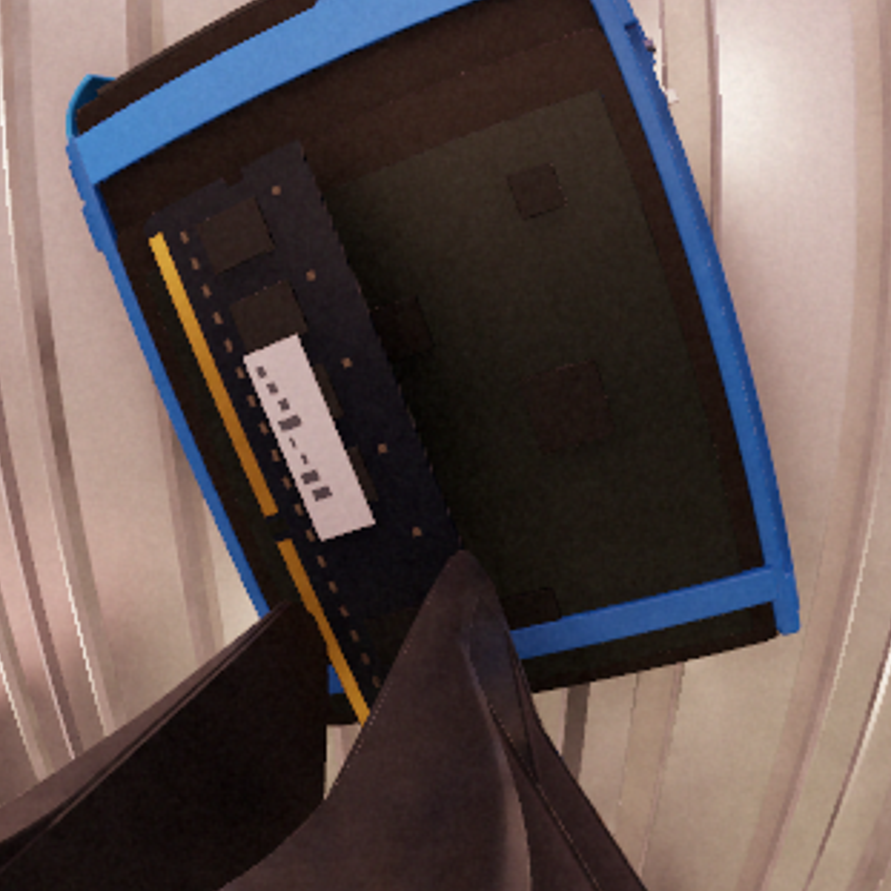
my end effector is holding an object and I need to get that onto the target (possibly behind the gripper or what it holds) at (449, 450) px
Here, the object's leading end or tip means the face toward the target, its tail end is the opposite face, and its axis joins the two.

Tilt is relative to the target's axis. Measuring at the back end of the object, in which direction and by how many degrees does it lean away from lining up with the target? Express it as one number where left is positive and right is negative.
-2°
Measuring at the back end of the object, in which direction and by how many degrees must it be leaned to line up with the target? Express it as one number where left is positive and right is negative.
+2°
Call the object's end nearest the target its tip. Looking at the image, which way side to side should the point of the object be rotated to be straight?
Right
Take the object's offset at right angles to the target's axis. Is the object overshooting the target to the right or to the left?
left
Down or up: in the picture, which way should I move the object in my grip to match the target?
up
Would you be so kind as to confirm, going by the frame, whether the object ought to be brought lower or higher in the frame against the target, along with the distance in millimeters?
Higher, 12.9 mm
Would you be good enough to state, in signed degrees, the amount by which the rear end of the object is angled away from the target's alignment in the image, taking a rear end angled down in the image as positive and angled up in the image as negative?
-3°
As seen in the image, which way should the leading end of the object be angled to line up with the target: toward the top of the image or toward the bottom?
top
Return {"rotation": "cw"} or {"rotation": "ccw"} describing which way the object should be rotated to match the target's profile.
{"rotation": "cw"}
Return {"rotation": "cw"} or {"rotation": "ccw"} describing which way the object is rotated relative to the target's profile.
{"rotation": "ccw"}
